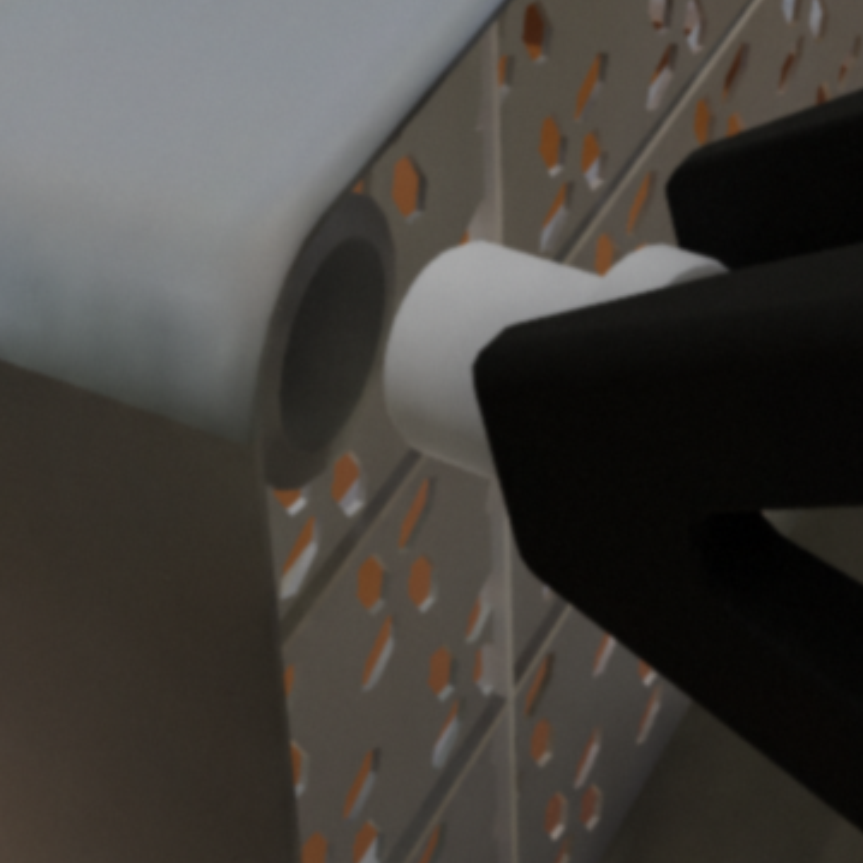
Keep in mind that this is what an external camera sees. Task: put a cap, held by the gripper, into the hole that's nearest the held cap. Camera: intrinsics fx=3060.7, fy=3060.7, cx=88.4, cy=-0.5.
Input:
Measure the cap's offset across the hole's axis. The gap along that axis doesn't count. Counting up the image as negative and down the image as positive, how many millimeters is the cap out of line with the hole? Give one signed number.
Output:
-2.1 mm
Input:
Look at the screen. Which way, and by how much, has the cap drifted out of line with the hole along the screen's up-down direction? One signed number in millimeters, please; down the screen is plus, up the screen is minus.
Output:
-2.1 mm
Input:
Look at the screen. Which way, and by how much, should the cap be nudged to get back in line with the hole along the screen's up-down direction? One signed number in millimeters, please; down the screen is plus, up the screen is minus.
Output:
+2.1 mm
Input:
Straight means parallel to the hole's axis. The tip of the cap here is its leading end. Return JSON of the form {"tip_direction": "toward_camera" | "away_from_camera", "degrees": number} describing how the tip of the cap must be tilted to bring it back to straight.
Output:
{"tip_direction": "toward_camera", "degrees": 11}
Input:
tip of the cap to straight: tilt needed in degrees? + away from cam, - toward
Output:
-11°
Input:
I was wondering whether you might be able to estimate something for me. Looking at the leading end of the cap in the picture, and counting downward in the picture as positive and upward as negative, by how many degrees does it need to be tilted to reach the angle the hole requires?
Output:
+2°
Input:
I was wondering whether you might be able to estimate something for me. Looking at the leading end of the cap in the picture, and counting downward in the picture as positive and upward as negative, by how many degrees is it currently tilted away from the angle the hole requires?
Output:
-2°
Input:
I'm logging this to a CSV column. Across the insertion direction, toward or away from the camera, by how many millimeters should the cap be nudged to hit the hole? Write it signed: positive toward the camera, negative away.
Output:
-2.1
